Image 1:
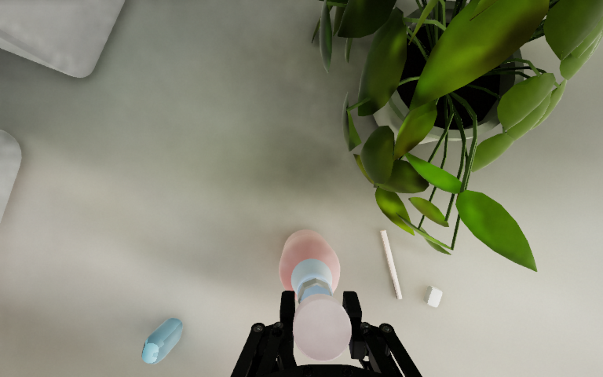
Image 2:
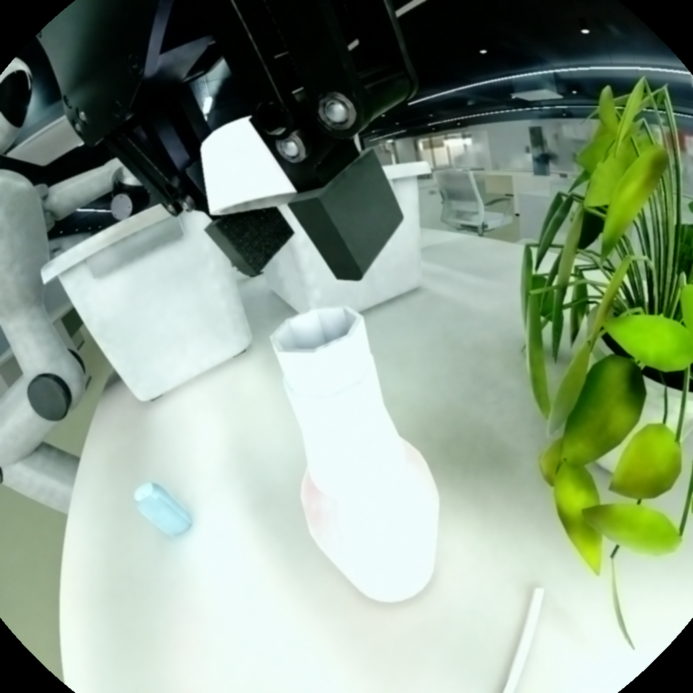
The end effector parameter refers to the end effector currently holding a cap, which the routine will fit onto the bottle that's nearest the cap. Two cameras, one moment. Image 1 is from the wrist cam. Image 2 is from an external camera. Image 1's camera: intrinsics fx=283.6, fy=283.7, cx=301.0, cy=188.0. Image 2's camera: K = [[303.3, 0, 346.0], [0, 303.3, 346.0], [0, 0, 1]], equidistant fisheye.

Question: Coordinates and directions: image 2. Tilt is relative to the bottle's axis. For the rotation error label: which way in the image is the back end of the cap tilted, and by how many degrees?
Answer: Right, 6°
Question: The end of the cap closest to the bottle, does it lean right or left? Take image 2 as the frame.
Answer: It leans left.
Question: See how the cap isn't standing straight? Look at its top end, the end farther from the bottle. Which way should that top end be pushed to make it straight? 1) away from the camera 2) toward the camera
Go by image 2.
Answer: 2
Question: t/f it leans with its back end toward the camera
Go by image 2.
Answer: false
